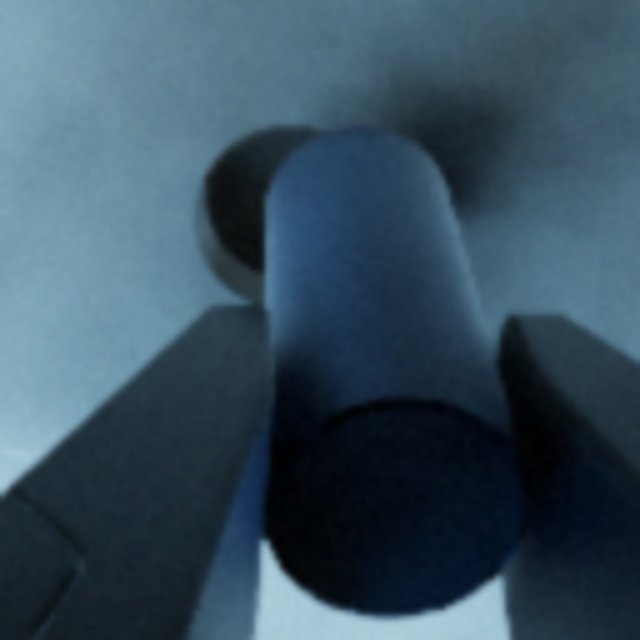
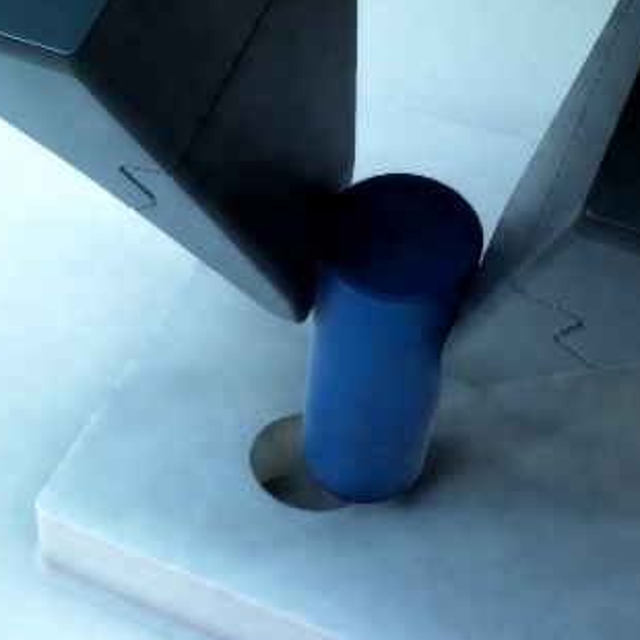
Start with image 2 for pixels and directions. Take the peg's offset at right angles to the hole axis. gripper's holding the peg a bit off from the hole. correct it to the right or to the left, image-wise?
to the left

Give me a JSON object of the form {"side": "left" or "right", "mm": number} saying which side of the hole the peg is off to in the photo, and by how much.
{"side": "right", "mm": 6.1}

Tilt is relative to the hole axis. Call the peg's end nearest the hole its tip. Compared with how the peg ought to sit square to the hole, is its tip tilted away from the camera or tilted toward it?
Away from the camera
